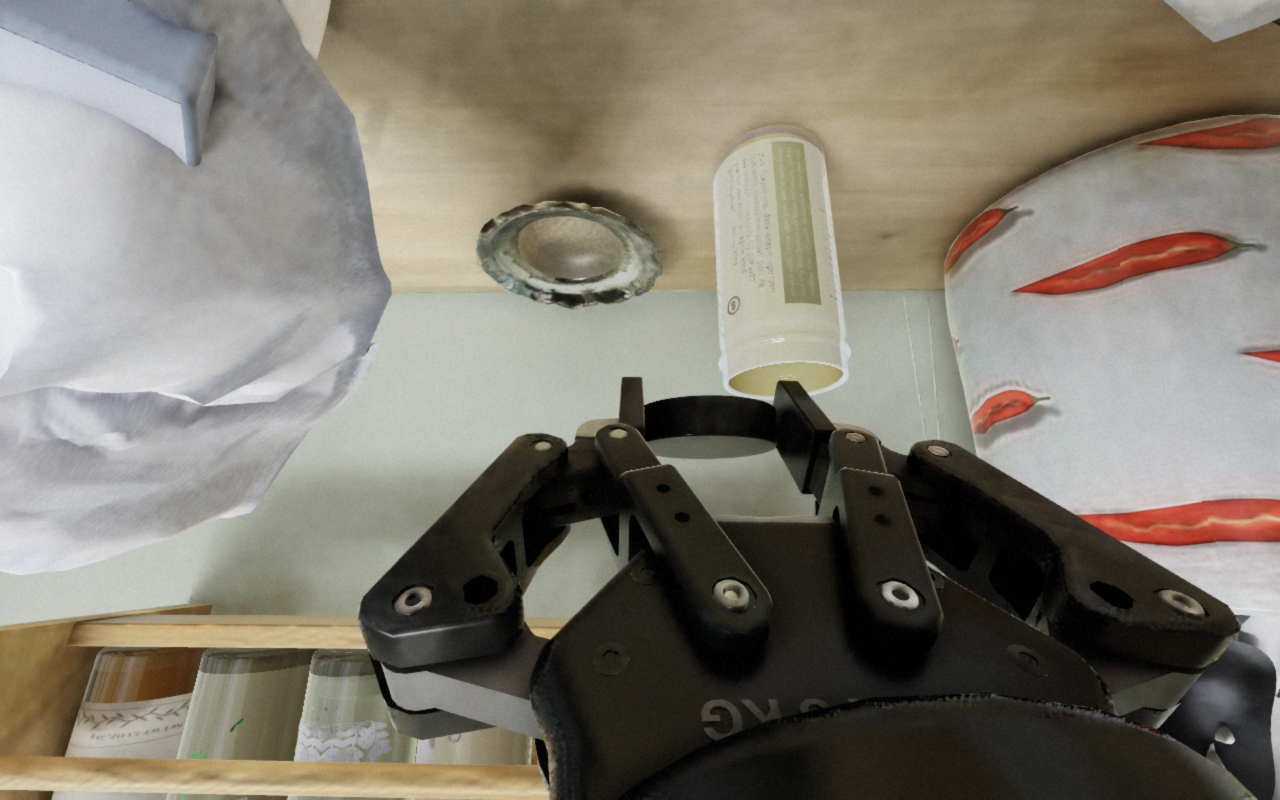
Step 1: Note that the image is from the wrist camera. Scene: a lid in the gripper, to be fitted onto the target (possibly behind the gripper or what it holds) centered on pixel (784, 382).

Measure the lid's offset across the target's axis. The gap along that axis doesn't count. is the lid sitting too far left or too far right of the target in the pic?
too far left

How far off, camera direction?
8.6 mm too close to the camera.

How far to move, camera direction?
8.6 mm away from the camera.

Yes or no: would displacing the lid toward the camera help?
No
